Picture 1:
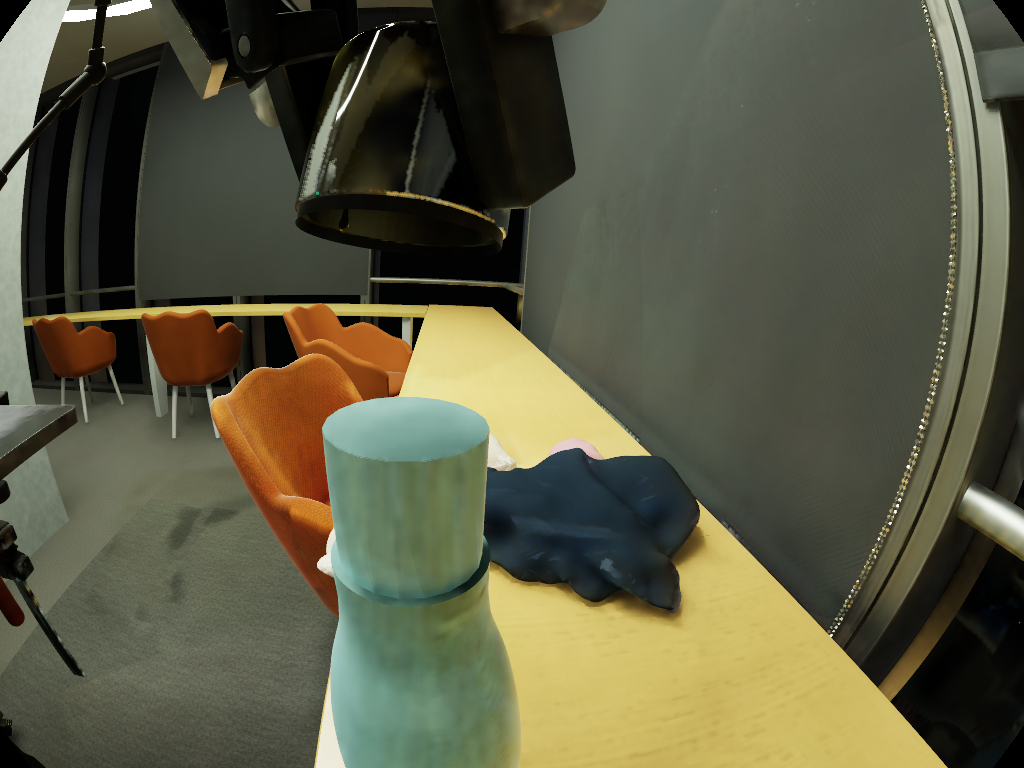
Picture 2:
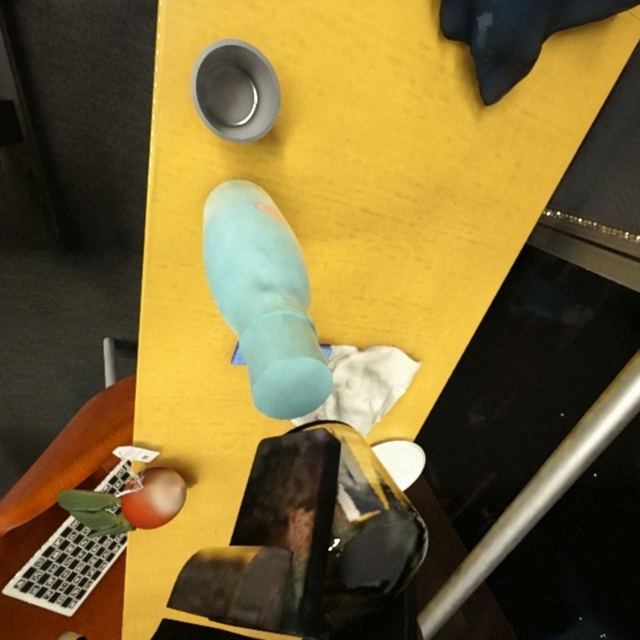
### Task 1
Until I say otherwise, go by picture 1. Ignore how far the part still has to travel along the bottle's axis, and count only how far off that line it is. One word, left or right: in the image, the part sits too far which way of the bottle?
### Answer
left
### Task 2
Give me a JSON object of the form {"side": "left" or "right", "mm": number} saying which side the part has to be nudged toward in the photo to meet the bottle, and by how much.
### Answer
{"side": "right", "mm": 2.3}
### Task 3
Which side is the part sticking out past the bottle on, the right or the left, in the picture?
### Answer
left
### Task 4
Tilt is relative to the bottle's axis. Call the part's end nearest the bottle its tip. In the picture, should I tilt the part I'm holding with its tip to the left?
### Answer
No
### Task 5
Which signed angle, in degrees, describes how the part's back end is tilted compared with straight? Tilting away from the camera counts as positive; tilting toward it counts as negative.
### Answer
+6.6°
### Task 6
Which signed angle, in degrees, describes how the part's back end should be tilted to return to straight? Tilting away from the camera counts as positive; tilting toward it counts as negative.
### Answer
-6.6°
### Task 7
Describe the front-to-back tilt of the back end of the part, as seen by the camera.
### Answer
Leaning away from the camera
